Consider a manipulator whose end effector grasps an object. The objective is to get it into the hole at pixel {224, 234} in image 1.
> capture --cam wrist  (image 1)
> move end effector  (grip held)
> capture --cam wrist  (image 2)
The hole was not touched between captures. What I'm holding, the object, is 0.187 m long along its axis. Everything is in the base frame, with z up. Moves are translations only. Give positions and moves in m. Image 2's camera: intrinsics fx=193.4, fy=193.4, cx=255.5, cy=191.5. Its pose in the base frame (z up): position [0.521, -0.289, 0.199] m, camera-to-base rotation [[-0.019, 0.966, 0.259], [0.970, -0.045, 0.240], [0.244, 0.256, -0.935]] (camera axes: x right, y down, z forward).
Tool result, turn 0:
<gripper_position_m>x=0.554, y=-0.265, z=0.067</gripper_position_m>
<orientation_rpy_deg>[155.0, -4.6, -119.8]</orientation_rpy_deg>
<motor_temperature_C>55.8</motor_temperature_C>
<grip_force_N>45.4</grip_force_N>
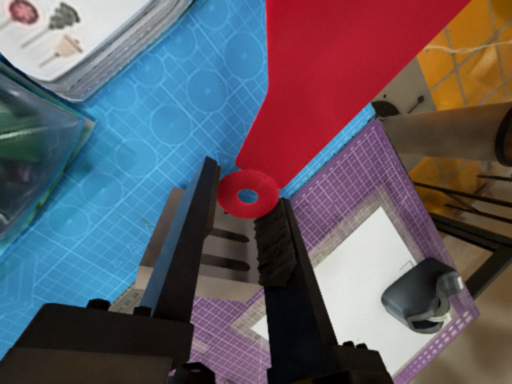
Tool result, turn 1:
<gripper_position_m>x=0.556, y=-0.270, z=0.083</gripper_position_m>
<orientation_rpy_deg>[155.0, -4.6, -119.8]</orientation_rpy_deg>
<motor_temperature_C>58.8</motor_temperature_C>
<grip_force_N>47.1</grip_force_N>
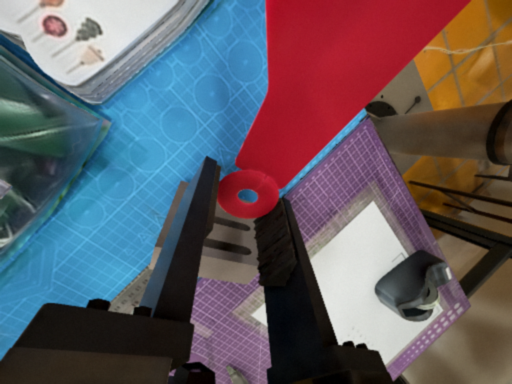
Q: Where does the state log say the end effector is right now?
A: x=0.556, y=-0.270, z=0.083

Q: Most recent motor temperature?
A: 58.8 C
